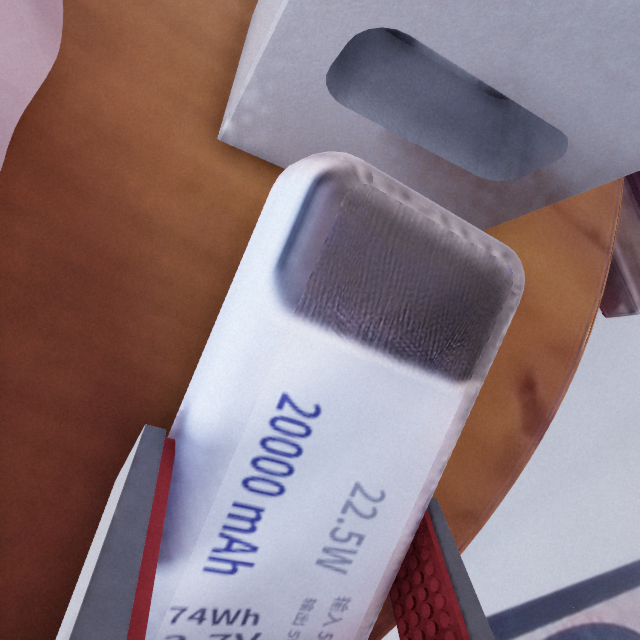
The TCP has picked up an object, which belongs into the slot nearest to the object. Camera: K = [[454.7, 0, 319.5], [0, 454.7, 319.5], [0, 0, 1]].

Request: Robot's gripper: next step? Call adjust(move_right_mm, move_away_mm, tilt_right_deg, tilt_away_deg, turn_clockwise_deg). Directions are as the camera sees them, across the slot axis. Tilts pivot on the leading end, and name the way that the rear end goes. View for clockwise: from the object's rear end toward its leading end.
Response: adjust(4.1, 5.1, 14, -13, -1)
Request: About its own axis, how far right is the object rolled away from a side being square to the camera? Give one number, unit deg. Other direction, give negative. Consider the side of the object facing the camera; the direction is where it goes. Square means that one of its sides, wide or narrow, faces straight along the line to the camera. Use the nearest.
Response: 28.7
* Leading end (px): (419, 204)
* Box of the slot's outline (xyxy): [327, 30, 567, 180]
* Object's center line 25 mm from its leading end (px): (380, 294)
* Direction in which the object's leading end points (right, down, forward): [0.39, -0.92, -0.05]
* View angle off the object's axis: 75.0 degrees
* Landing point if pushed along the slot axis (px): (436, 104)
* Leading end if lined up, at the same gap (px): (434, 215)
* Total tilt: 18.9 degrees
